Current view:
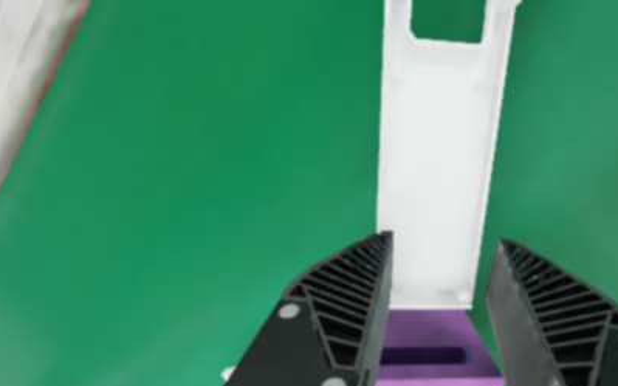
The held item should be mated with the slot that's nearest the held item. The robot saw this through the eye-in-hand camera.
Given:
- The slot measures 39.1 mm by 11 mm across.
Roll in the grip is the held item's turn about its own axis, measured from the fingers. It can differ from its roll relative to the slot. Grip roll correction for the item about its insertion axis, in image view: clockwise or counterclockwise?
clockwise
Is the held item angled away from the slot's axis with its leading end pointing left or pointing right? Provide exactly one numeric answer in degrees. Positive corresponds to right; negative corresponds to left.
-1
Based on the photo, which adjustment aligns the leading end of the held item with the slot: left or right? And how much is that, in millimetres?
0.1 mm left
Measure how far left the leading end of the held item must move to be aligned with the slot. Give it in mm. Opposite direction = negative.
+0.1
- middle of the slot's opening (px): (419, 355)
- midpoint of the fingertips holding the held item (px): (425, 262)
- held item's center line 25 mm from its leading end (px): (429, 240)
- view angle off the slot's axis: 54°
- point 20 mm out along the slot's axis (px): (422, 311)
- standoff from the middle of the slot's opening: 23.7 mm
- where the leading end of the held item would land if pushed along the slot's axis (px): (419, 355)
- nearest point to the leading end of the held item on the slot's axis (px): (423, 302)
